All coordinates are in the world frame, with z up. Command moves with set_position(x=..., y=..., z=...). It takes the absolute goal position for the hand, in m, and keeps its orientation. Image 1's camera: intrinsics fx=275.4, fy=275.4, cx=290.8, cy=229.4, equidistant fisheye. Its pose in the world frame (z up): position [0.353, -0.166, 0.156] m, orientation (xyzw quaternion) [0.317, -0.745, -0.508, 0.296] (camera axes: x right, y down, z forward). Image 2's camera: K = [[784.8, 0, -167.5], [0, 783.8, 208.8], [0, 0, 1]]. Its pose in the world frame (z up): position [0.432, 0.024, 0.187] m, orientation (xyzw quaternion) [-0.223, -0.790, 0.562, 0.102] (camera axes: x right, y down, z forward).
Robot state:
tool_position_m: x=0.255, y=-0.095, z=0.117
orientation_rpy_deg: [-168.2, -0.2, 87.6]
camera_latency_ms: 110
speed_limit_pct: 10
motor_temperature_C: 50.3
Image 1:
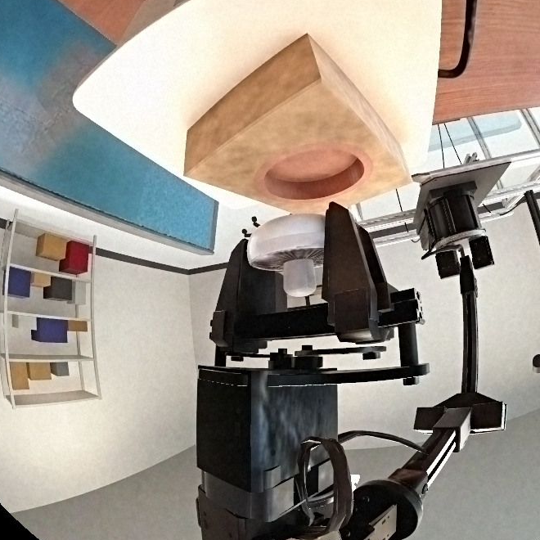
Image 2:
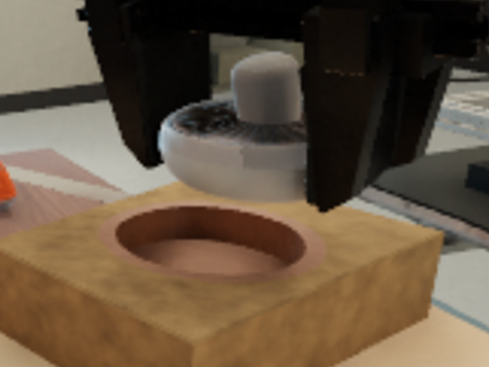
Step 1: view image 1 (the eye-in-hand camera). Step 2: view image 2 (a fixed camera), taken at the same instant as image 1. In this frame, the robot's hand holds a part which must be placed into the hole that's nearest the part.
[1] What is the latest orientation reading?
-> [-168.2, -0.2, 87.6]
